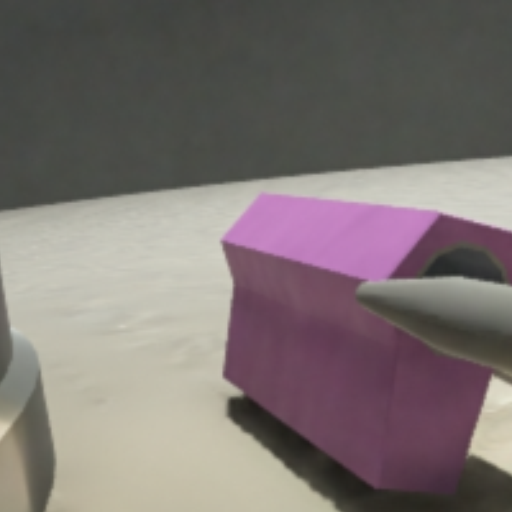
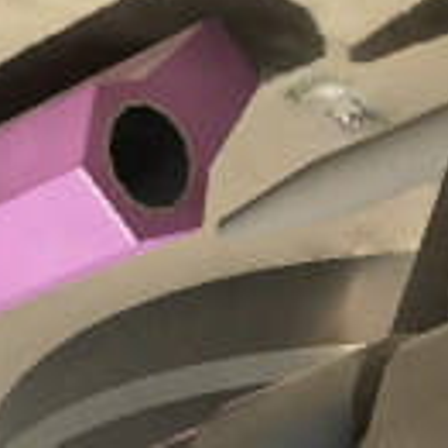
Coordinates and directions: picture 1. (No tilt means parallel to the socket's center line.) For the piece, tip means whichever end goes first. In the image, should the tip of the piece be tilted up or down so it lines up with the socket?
up
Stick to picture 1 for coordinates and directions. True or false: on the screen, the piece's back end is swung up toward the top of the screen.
True
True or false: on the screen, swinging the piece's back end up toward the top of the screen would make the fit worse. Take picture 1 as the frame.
True
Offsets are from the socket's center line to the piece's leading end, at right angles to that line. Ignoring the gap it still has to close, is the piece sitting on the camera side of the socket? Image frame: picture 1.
Yes
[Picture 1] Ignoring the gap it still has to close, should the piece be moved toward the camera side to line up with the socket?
No
